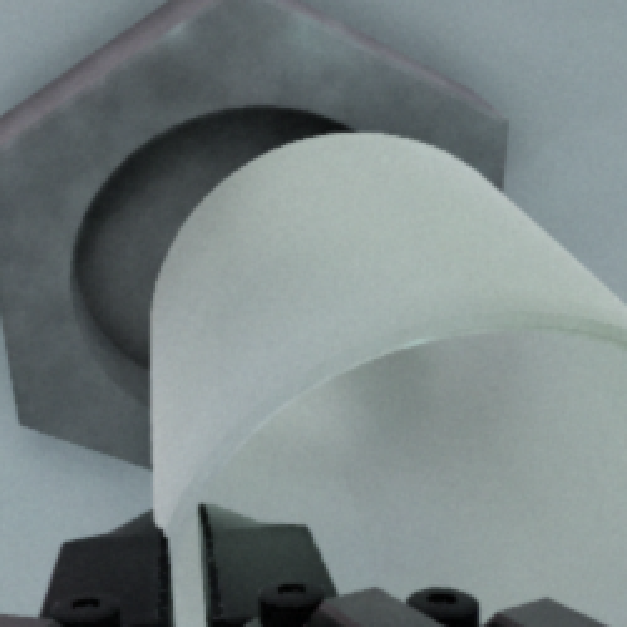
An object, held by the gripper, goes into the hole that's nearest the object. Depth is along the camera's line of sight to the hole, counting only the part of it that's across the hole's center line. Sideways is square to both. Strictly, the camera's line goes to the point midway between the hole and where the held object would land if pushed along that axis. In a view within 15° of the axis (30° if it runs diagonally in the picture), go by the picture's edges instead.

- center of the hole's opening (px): (252, 281)
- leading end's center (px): (338, 307)
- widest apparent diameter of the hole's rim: 361 px
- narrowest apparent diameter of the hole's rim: 318 px
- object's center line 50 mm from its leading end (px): (406, 459)
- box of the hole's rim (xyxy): [70, 106, 427, 429]
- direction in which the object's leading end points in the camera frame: [-0.10, -0.44, 0.89]
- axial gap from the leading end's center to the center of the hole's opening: 19 mm
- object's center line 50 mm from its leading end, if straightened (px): (408, 459)
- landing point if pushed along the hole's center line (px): (320, 266)
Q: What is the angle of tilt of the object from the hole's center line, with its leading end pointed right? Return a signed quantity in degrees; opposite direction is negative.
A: 0
